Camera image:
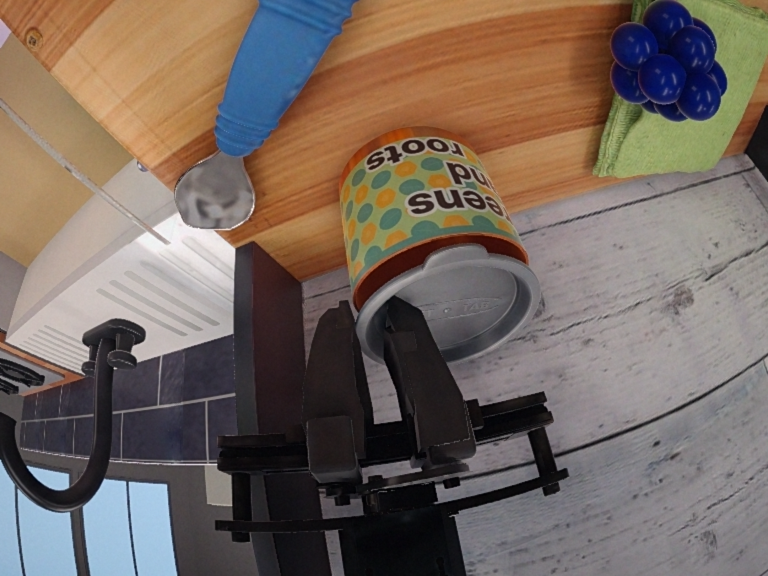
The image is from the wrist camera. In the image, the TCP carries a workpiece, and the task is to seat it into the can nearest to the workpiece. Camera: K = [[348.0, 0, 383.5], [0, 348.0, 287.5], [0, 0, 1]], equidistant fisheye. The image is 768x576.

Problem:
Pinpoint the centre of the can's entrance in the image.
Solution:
(443, 290)
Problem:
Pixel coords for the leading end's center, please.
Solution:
(446, 309)
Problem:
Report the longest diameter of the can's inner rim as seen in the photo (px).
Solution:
174
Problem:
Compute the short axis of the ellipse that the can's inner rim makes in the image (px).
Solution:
81
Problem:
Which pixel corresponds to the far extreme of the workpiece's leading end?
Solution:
(456, 343)
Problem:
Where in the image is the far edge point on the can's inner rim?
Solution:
(451, 321)
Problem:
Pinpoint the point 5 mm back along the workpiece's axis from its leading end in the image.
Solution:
(450, 321)
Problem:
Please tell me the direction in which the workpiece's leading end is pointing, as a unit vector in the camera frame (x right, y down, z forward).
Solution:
[-0.14, -0.76, 0.63]
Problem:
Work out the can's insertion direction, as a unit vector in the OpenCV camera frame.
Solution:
[-0.15, -0.86, 0.49]
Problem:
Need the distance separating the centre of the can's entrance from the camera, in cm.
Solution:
12.2 cm
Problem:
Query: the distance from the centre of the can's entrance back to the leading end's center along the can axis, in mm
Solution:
5.7
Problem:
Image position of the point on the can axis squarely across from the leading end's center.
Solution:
(447, 305)
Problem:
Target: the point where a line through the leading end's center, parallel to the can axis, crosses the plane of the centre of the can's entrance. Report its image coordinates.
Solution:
(443, 295)
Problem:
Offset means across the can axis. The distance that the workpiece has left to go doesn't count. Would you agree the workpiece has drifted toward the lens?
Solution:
No
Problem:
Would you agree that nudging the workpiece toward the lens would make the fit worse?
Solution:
No
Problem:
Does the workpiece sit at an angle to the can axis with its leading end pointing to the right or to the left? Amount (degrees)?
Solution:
2° left
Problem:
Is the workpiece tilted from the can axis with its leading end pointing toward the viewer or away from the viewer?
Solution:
Away
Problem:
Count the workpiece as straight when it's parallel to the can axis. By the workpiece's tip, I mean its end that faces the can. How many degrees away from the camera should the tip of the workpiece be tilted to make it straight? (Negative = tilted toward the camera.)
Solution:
-9°
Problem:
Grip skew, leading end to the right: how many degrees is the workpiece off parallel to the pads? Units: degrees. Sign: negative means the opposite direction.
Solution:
0
